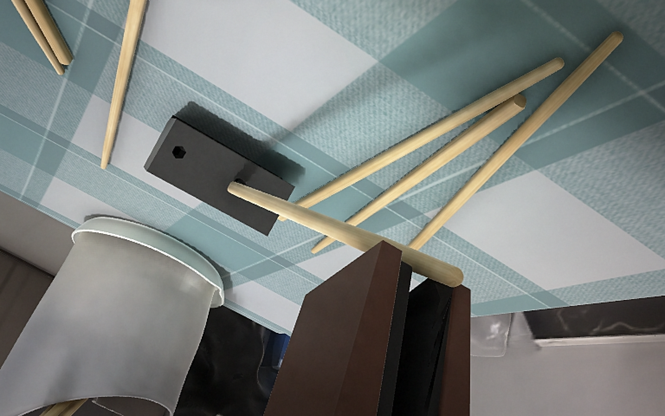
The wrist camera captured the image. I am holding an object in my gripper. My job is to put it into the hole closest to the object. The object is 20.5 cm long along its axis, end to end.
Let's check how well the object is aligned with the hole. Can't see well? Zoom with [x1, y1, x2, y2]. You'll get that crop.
[200, 130, 300, 230]
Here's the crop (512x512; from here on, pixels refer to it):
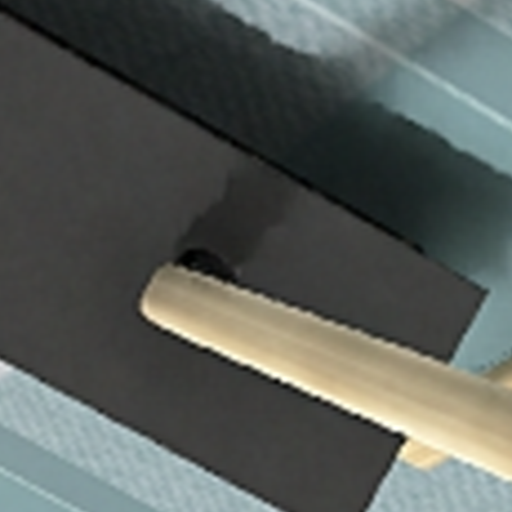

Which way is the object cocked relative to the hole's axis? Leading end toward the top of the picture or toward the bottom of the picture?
down

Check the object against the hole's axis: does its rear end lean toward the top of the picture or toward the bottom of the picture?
up

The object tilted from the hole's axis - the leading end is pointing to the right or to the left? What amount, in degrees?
left, 1°

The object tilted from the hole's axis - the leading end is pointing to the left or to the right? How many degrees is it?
left, 1°

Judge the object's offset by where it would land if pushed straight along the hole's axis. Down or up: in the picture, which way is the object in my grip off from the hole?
down

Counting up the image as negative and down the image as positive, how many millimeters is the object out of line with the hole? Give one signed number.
+1 mm

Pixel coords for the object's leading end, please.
(174, 298)

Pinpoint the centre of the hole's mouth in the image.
(202, 287)

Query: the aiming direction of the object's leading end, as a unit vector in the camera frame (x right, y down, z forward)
[-0.31, -0.10, 0.95]

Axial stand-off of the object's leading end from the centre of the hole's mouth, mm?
Unclear from nearly end-on: roughly 0 to 16 mm. A side view would help.

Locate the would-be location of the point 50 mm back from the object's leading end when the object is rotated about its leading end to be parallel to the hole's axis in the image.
(291, 367)

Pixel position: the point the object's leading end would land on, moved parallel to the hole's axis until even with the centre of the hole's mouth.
(168, 295)

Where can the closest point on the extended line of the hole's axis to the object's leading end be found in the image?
(208, 290)

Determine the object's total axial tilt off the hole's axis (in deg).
2°
